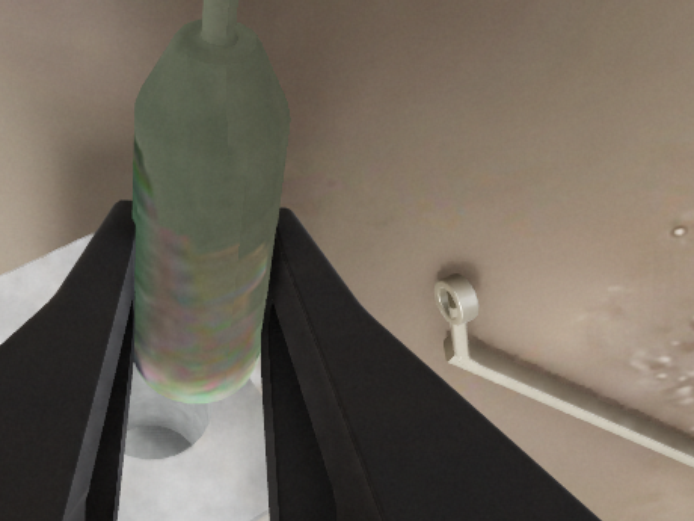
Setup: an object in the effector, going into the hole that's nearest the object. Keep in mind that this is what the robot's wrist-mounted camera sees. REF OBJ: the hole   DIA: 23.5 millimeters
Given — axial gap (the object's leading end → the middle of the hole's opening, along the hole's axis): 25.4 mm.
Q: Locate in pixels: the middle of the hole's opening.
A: (152,402)

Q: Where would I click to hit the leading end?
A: (194,357)

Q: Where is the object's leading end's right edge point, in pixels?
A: (255,360)

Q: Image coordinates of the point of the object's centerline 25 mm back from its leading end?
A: (202,249)

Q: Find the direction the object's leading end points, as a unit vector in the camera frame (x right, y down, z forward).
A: [-0.07, 0.65, 0.76]

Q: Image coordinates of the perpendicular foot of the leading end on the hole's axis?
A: (152,340)

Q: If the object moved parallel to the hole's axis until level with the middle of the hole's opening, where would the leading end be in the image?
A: (188,417)

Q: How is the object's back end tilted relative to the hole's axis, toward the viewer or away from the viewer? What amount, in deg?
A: away, 12.6°

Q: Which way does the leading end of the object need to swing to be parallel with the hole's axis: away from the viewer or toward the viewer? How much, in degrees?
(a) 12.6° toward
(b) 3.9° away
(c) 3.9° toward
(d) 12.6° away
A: d

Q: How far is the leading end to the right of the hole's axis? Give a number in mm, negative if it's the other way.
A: 7.2

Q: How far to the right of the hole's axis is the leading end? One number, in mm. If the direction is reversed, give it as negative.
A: 7.2

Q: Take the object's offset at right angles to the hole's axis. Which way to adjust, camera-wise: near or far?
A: Far.

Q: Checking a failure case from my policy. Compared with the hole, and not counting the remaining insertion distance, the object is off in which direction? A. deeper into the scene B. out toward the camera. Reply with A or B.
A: B

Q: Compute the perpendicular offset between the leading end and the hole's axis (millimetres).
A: 7.7 mm
